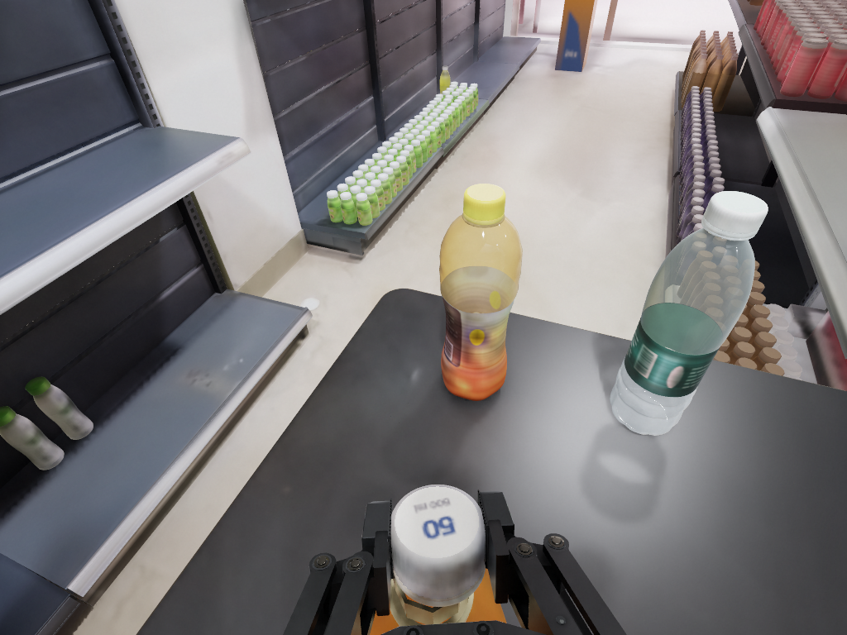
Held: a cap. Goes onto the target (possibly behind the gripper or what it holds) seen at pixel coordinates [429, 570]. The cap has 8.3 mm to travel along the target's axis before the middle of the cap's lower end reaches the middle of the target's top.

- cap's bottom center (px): (438,560)
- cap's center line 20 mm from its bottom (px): (436,520)
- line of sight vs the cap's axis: 35 degrees
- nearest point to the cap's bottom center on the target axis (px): (428,561)
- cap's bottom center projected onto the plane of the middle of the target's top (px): (439,569)

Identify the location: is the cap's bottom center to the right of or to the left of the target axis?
right

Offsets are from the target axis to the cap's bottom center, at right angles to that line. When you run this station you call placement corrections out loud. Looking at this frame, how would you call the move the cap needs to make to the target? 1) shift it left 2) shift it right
1

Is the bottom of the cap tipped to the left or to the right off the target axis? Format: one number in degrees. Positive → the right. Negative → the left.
0

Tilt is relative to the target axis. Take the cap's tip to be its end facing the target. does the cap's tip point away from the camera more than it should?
no
